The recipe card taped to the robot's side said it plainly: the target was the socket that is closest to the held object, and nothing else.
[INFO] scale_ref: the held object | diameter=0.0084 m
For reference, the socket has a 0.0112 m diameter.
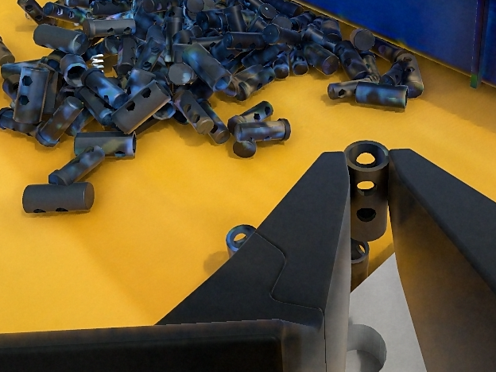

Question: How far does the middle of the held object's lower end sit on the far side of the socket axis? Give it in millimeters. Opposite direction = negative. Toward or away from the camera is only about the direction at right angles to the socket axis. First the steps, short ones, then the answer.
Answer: Leading end at [364, 226], socket at [358, 351]
Gap along the axis ≈ 23.0 mm
Pushed straight in, it lands at [363, 291]
Its miss has a component of 59.1 px away from the camera
Scale that way ≈ 4.54 px/mm
Offset = 59.1 / 4.54 = 13.0 mm
Answer: 13.0
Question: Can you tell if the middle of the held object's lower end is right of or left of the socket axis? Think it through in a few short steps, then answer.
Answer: Leading end at [364, 226], socket at [358, 351]
Gap along the axis ≈ 23.0 mm
Pushed straight in, it lands at [363, 291]
Its miss has a component of 3.2 px right
Scale that way ≈ 4.79 px/mm
Offset = 3.2 / 4.79 = 0.7 mm
Answer: right
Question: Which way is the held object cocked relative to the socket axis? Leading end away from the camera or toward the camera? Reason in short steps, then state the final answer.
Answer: If it were straight, the held object would be seen about 37° from end-on
It's seen about 43° from end-on
Its upper end leans 43 - 37 = 6° away from the camera, so its leading end points toward the camera
Answer: toward
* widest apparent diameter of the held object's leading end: 43 px
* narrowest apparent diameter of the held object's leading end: 33 px
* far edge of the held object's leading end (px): [365, 210]
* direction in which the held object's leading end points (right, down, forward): [0.01, 0.84, 0.54]
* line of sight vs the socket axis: 26 degrees
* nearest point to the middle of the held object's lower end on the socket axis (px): [359, 286]
